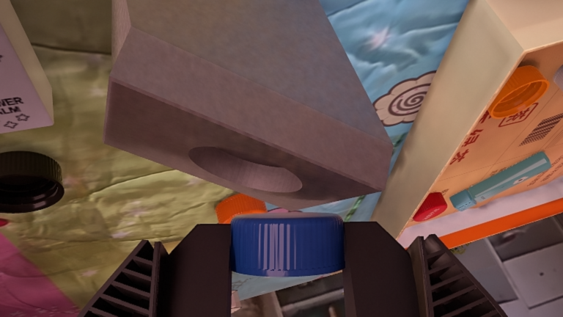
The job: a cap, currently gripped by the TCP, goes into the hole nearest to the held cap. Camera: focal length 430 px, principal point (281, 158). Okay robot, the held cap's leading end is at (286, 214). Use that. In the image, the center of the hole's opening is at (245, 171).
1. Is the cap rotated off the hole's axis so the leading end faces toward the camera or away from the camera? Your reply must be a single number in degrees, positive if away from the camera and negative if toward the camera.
-14
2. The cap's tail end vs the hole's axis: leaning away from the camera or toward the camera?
away
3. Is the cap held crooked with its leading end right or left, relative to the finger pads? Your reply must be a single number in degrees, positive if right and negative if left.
0
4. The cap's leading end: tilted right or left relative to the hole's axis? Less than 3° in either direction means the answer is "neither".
left
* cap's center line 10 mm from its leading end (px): (287, 251)
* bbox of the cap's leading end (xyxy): [230, 212, 342, 217]
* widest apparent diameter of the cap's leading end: 111 px
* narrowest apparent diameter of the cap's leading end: 6 px
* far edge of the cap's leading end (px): (280, 212)
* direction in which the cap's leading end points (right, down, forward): [-0.02, -1.00, 0.08]
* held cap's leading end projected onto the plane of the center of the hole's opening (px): (294, 184)
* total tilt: 21°
